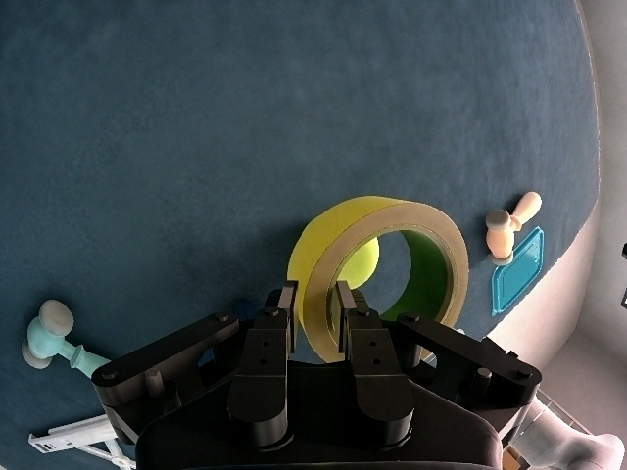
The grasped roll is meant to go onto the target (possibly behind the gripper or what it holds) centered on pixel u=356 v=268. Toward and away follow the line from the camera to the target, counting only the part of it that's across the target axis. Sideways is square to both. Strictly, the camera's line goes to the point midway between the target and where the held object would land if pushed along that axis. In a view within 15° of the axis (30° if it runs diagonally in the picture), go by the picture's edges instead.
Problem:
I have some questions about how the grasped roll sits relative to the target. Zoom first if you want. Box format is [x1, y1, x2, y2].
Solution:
[270, 170, 460, 360]
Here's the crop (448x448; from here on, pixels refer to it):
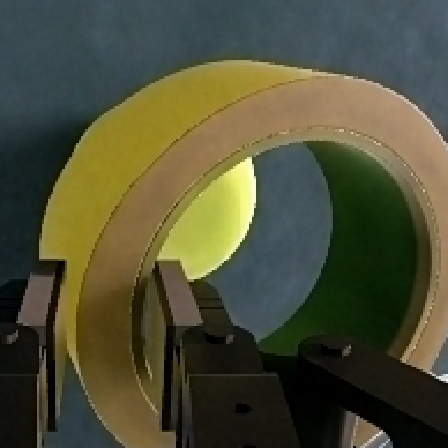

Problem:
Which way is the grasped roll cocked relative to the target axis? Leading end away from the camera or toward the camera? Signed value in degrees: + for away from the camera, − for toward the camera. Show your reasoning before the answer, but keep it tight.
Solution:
If it were straight, the grasped roll would be seen about 41° from end-on
It's seen about 29° from end-on
Its back end leans 41 - 29 = 12° toward the camera, so its leading end points away from the camera
=> 12

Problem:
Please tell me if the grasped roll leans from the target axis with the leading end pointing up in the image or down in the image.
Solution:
Down
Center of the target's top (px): (203, 231)
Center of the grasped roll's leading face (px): (219, 239)
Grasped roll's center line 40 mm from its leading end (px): (283, 288)
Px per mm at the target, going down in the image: 3.3
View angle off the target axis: 39°
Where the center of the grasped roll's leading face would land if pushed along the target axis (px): (201, 222)
